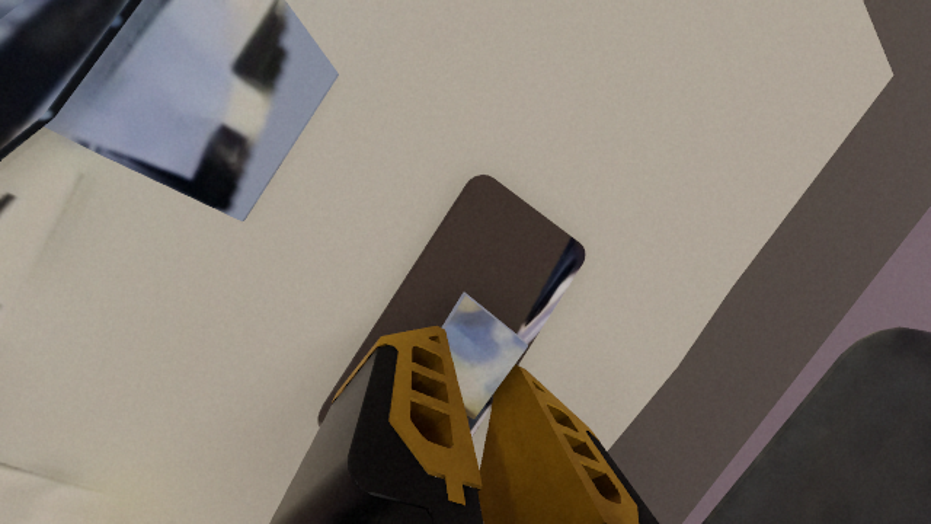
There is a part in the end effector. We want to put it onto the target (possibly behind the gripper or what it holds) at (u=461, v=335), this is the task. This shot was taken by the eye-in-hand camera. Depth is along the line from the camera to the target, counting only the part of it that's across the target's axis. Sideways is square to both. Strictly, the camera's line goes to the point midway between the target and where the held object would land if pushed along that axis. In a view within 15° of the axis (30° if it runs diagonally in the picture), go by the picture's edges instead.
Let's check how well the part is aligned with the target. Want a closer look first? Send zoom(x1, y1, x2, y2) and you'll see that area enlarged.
zoom(180, 44, 660, 524)
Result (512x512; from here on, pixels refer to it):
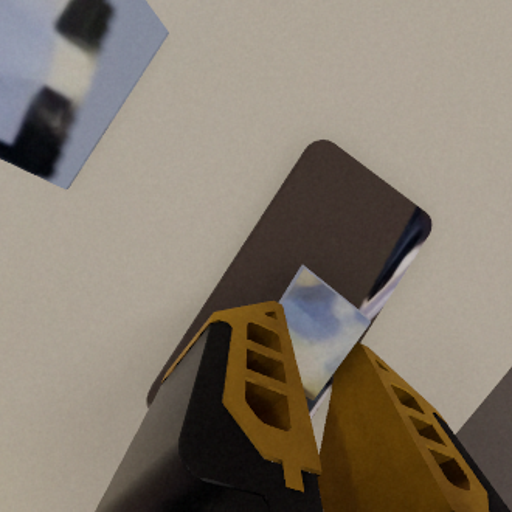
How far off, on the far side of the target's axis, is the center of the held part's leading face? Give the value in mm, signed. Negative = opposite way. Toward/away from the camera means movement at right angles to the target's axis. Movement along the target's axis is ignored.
3.3
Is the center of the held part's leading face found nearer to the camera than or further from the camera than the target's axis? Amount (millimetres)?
3.3 mm further
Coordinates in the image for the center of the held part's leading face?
(307, 333)
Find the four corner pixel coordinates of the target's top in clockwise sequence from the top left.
(313, 126), (442, 222), (288, 457), (138, 411)
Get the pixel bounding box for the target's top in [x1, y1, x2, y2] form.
[138, 126, 442, 457]
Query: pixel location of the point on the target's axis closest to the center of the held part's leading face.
(306, 325)
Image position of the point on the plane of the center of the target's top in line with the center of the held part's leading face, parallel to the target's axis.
(300, 318)
